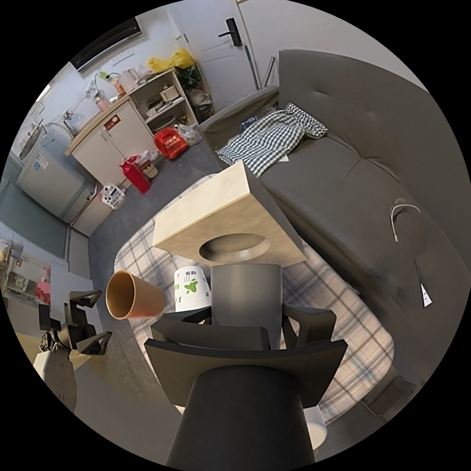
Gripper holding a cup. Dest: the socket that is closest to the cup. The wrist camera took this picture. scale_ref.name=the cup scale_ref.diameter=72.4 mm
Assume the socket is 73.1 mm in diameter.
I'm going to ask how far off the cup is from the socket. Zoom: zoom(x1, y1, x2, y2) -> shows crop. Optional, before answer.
zoom(170, 210, 330, 370)
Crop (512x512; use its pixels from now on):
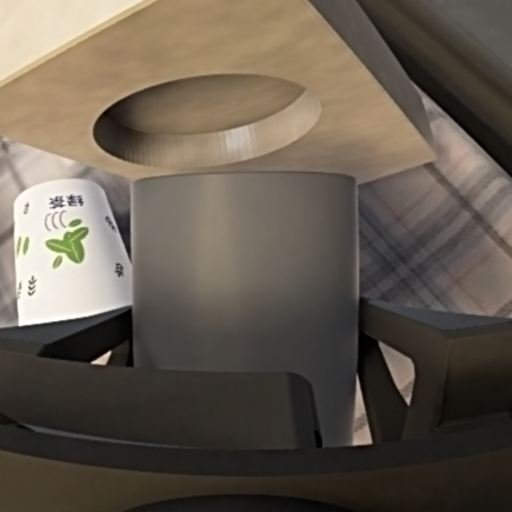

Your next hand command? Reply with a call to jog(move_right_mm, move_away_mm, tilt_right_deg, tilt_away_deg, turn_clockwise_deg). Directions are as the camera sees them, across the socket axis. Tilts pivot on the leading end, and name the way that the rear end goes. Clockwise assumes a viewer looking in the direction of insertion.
jog(-9.2, -8.8, 7, -11, 0)

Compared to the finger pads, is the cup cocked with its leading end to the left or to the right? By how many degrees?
left, 1 deg

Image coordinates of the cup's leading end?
(244,184)

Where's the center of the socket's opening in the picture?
(207,129)

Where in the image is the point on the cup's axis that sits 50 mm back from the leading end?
(245,337)

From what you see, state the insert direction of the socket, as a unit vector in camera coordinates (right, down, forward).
[-0.11, -0.88, 0.47]

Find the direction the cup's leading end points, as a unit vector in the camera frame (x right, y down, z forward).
[-0.01, -0.96, 0.29]

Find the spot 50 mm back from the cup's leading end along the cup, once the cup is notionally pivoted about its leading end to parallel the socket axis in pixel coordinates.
(265,339)

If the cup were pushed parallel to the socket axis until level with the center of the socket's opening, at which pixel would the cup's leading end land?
(237,136)
